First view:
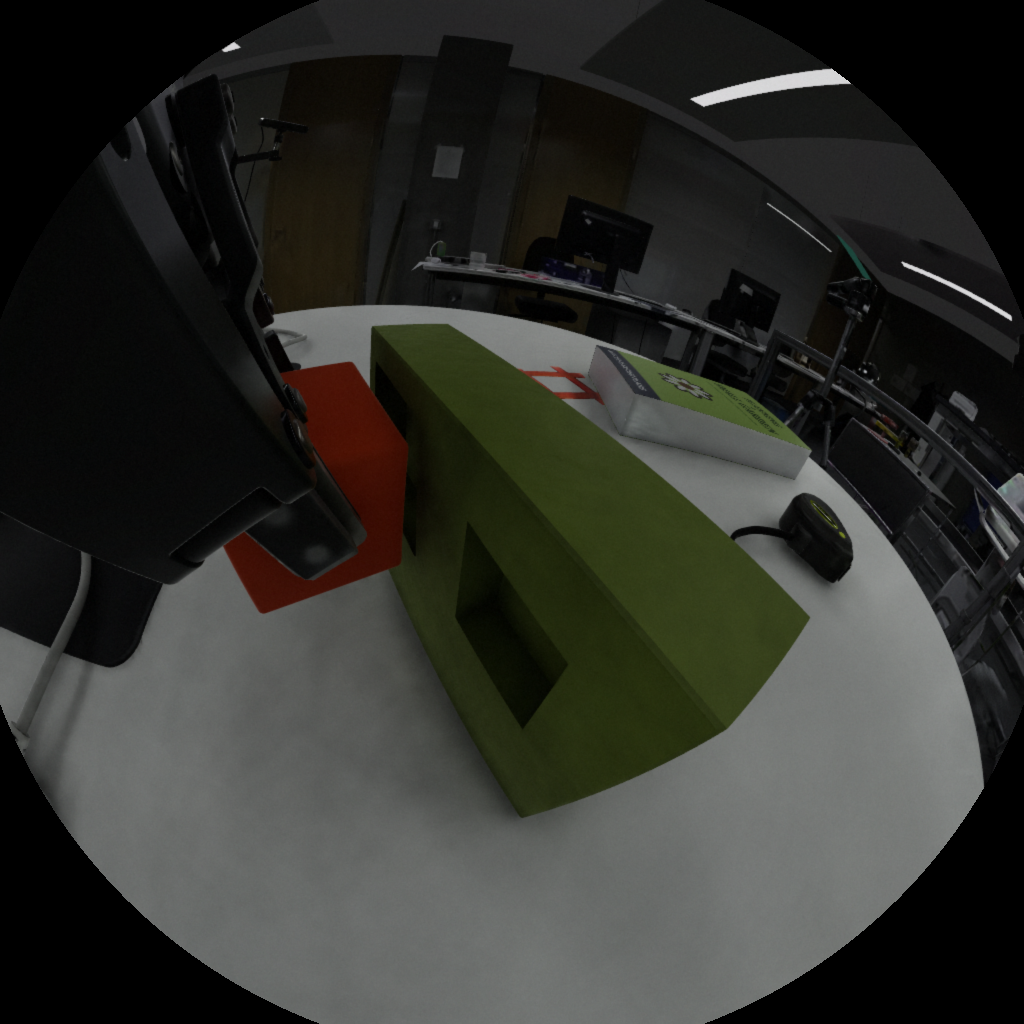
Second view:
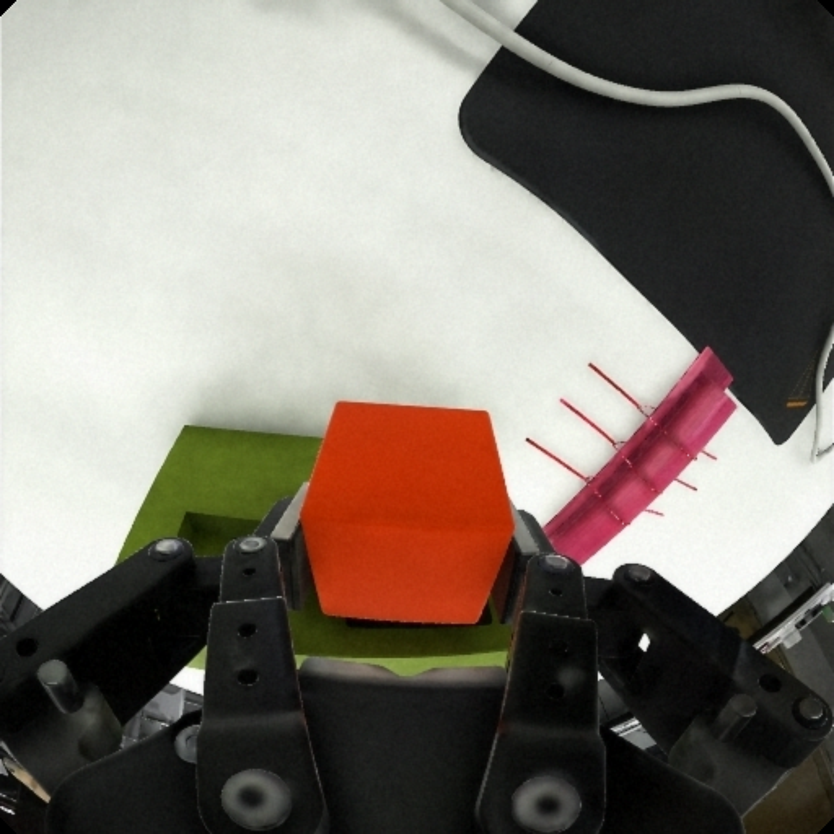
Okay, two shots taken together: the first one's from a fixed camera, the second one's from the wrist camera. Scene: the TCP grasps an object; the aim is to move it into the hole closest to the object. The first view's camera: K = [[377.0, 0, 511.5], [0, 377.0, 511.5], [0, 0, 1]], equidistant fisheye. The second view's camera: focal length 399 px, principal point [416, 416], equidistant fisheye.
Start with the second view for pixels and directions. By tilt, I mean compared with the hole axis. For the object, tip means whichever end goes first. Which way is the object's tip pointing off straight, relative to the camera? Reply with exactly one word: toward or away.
away
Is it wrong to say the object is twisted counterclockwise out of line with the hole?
Yes
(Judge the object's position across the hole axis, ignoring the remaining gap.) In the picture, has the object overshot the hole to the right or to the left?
It has overshot to the left.
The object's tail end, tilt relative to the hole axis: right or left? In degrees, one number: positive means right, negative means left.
-6
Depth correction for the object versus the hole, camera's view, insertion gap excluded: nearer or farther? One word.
farther
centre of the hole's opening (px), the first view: [392, 455]
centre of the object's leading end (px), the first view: [375, 461]
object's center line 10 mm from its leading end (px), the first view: [345, 469]
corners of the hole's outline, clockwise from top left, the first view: [375, 360], [419, 421], [415, 558], [376, 474]
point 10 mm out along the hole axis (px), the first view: [363, 460]
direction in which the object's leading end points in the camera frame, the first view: [0.79, -0.28, 0.55]
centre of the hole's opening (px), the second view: [414, 567]
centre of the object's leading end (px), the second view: [402, 561]
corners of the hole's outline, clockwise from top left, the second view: [346, 513], [467, 518], [493, 624], [345, 627]
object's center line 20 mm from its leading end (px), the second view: [405, 524]
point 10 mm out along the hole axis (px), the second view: [419, 551]
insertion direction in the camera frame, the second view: [-0.17, 0.82, 0.54]
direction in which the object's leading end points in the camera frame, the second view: [-0.07, 0.83, 0.56]
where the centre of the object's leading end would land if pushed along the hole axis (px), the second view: [399, 572]
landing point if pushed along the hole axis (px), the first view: [397, 457]
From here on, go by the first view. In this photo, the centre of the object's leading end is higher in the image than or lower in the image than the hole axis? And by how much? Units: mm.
1.2 mm lower
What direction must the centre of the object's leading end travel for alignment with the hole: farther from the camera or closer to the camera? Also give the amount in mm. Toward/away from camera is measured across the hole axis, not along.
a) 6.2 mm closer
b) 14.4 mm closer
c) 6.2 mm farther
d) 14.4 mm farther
c
